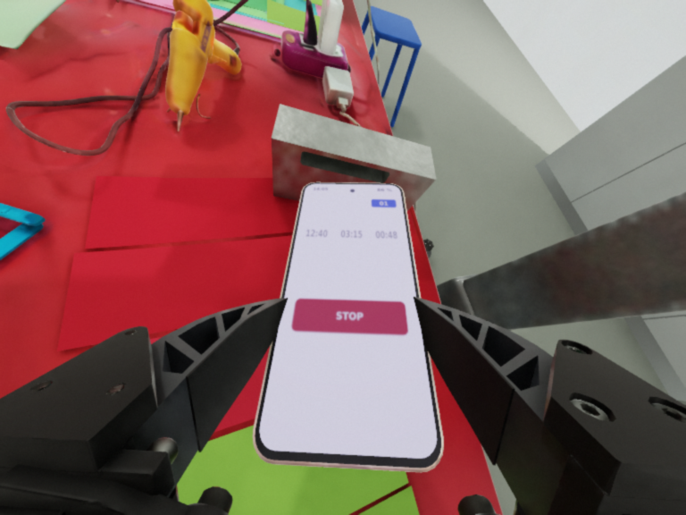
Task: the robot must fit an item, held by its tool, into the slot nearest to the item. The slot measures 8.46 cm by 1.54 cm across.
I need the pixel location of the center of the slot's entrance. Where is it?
(346, 168)
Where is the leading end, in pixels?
(352, 186)
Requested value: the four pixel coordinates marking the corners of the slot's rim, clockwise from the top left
(301, 150), (390, 172), (384, 183), (300, 164)
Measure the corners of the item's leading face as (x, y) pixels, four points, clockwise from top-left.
(309, 181), (396, 182), (393, 192), (311, 190)
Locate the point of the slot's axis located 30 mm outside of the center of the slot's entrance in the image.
(345, 193)
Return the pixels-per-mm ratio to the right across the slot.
1.1
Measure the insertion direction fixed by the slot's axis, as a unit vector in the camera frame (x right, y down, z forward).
[0.04, -0.91, 0.41]
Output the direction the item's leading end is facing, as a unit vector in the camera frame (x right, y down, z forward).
[0.04, -0.84, 0.53]
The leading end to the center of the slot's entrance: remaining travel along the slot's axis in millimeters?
35.6 mm
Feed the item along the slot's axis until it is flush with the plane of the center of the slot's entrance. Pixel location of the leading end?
(353, 155)
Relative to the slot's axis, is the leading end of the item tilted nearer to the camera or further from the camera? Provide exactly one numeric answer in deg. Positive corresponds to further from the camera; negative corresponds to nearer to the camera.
8
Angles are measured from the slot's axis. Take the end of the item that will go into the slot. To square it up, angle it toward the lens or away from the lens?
Toward the lens
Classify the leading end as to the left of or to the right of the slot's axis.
right
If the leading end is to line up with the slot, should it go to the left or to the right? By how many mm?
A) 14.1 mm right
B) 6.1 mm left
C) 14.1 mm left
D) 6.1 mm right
B
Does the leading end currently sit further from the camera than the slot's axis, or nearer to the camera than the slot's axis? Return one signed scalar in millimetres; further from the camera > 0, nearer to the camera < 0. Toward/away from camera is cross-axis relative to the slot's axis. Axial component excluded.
-15.1
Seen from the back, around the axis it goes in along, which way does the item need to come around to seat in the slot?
Clockwise
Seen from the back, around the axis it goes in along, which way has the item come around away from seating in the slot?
Counterclockwise
